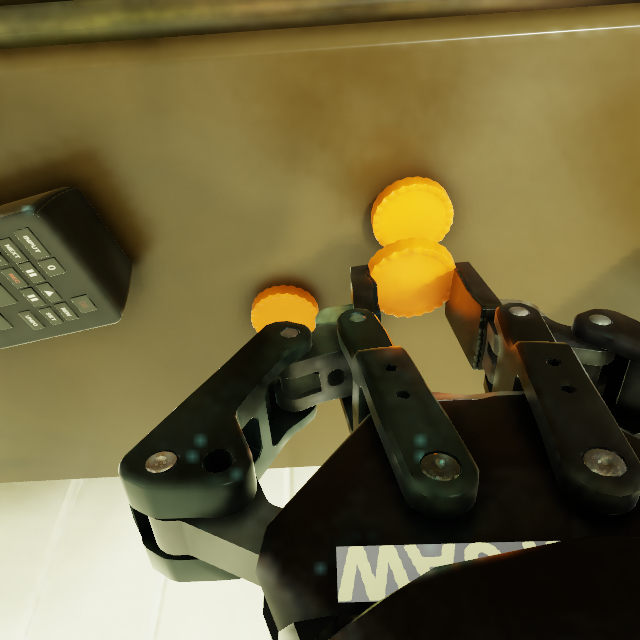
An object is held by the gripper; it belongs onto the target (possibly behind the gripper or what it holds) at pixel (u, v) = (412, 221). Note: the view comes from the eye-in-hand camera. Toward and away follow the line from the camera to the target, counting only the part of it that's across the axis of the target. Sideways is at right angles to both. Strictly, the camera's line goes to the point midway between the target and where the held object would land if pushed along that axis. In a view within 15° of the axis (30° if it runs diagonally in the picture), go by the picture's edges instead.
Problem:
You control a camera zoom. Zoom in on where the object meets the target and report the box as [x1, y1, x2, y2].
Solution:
[320, 140, 500, 320]
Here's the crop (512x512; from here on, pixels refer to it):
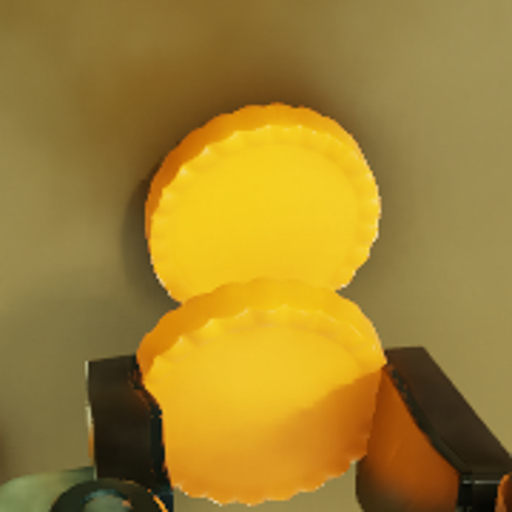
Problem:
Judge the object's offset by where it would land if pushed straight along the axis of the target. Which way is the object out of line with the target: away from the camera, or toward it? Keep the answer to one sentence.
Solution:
It is out of line away from the camera.
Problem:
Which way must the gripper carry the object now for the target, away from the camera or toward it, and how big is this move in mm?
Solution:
Toward the camera, 2.2 mm.
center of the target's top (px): [264, 233]
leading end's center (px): [252, 379]
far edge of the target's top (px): [288, 321]
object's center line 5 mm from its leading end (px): [258, 405]
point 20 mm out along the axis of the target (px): [291, 316]
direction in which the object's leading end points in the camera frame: [0.00, -0.71, 0.70]
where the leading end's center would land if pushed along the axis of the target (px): [220, 261]
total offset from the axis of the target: 7.1 mm
